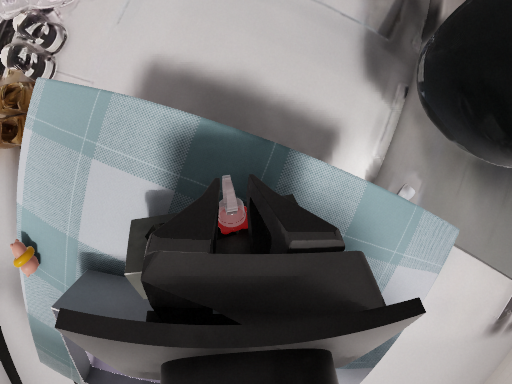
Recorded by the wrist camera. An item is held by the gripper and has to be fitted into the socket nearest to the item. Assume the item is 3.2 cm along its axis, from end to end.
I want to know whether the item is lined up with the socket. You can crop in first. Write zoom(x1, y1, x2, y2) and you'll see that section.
zoom(190, 150, 290, 250)
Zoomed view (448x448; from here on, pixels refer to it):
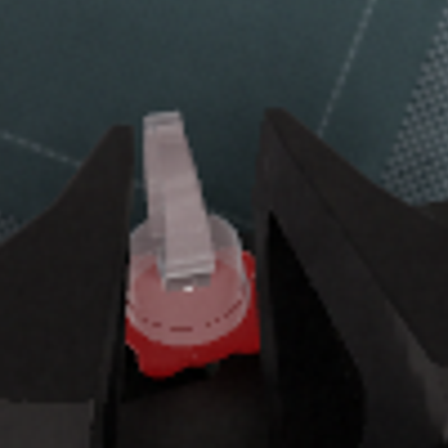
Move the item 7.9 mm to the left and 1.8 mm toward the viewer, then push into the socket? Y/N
Yes. It's already straight, so go ahead.
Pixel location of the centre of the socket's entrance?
(134, 335)
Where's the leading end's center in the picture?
(190, 315)
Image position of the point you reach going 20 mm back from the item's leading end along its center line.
(179, 206)
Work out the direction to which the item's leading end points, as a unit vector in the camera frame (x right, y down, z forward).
[0.01, 0.75, 0.66]
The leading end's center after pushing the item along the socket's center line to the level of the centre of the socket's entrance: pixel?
(190, 319)
